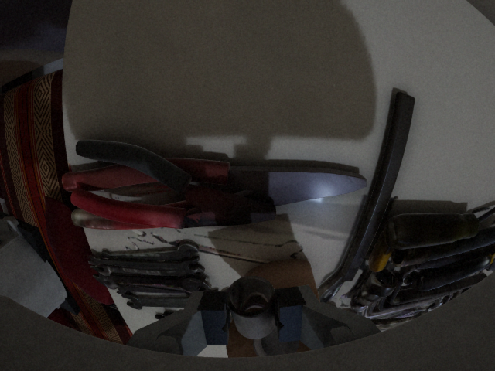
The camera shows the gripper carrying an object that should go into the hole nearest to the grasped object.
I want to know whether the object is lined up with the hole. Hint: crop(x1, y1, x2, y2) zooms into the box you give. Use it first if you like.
crop(170, 221, 320, 371)
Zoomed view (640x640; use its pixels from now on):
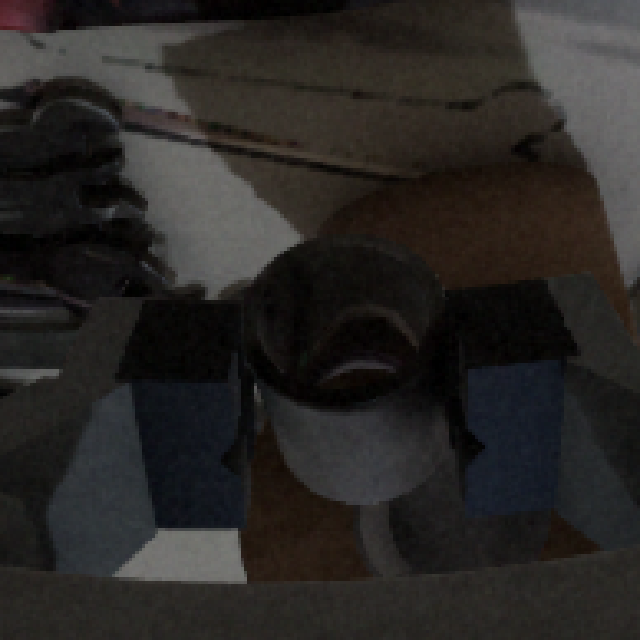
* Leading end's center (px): (364, 428)
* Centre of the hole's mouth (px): (449, 517)
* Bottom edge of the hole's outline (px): (452, 603)
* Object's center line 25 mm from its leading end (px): (344, 321)
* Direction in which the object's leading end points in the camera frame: [0.11, 0.88, 0.47]
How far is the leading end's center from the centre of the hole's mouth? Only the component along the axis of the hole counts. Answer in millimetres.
Unclear when looking along the axis: about 13 to 27 mm. A side view would help.
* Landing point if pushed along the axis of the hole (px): (394, 434)
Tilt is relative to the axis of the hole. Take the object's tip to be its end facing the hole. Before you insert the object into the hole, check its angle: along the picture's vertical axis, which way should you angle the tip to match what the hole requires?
Up
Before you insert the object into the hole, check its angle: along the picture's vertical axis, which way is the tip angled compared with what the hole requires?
Down
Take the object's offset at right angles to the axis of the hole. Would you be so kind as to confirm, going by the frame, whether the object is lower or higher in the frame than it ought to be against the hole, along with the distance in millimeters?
Higher, 11.9 mm
